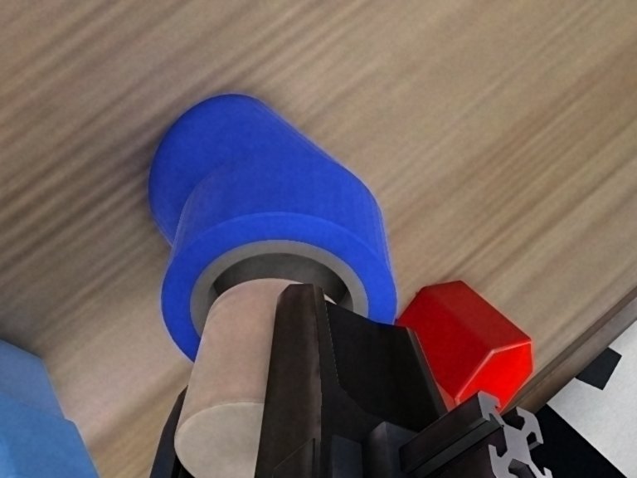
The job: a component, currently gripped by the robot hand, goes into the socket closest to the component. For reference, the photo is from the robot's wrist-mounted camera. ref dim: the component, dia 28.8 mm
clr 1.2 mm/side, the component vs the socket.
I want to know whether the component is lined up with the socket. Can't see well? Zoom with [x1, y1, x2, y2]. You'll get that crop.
[160, 140, 470, 450]
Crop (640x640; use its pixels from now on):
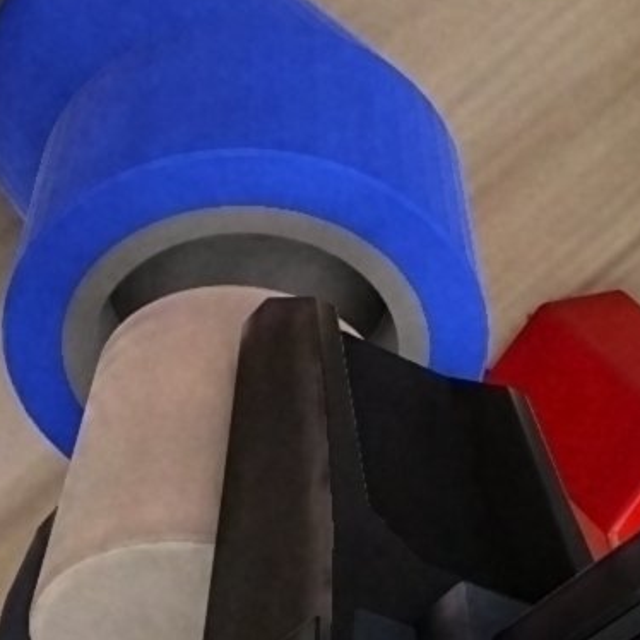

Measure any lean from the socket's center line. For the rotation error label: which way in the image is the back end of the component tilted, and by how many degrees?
Left, 5.0°

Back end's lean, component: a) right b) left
b

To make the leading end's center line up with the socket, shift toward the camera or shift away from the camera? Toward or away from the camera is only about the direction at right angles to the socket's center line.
Away

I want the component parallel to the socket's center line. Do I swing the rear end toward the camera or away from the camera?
Toward

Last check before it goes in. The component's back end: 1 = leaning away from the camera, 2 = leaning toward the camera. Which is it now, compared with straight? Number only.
1
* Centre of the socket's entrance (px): (246, 355)
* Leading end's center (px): (244, 391)
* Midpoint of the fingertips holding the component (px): (248, 455)
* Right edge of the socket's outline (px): (398, 361)
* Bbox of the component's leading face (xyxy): [98, 281, 392, 488]
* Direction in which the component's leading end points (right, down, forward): [0.07, -0.63, 0.78]
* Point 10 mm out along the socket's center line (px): (243, 424)
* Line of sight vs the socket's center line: 41.3°
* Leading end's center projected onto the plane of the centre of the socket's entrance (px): (246, 341)
